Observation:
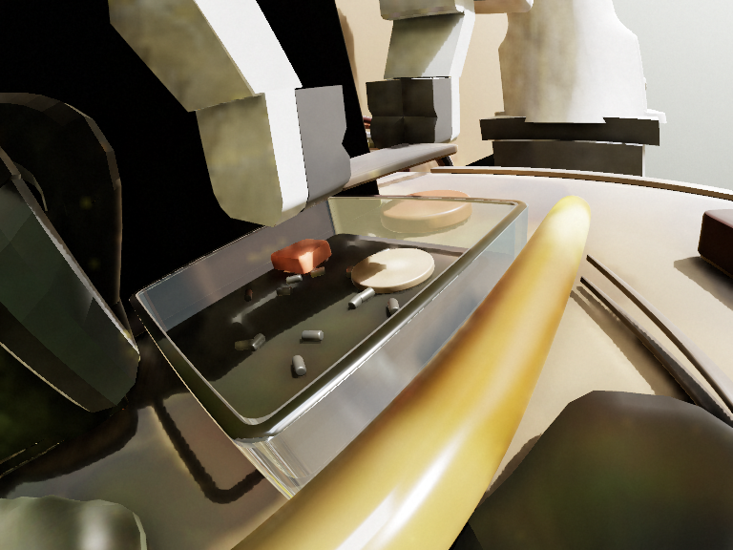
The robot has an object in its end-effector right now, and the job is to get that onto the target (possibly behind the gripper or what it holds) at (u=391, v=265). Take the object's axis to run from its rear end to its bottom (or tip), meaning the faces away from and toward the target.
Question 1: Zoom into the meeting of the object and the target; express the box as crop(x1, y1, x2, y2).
crop(260, 100, 530, 370)
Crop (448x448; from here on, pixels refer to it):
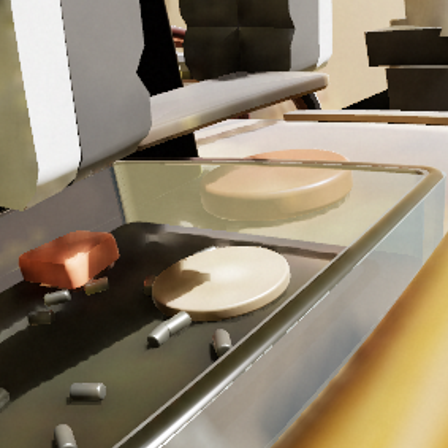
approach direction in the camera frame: [0.21, 0.88, 0.43]
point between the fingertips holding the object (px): [175, 123]
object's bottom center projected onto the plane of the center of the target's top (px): [237, 291]
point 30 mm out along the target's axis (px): [175, 63]
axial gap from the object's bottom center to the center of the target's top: 24.1 mm
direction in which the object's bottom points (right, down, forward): [0.17, 0.87, 0.47]
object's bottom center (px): [202, 111]
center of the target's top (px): [219, 274]

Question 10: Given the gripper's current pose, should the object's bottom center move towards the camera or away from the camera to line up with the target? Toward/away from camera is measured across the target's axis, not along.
away

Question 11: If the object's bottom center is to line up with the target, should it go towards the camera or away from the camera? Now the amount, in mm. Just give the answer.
6.5 mm away

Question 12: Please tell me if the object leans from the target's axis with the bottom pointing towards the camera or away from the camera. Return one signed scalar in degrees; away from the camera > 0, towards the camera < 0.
2
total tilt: 3°
